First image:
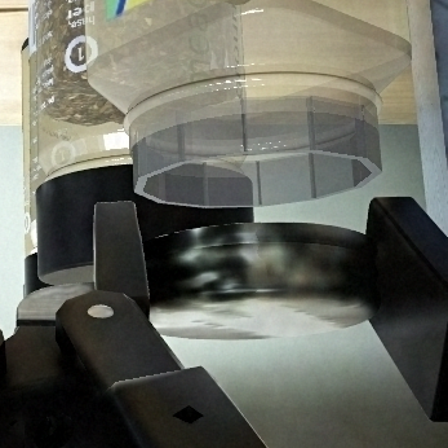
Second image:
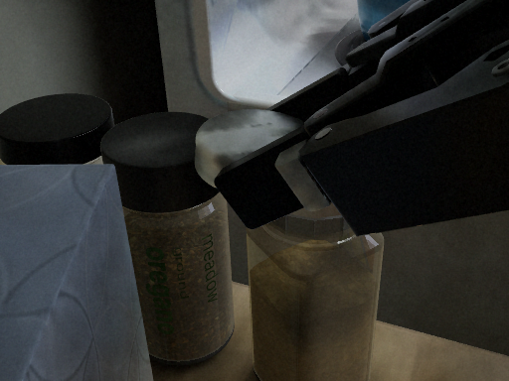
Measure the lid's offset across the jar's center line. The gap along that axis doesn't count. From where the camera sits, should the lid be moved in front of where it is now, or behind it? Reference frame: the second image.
in front
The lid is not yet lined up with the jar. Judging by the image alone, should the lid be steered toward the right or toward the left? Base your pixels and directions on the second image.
Toward the right
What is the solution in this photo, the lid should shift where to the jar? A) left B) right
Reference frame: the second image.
B
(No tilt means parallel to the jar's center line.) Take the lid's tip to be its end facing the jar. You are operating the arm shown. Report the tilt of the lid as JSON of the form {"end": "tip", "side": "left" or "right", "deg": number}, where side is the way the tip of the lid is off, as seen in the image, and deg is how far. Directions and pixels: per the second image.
{"end": "tip", "side": "left", "deg": 5}
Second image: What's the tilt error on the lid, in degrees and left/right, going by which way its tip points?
5° left
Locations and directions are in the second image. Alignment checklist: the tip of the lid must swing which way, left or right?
right
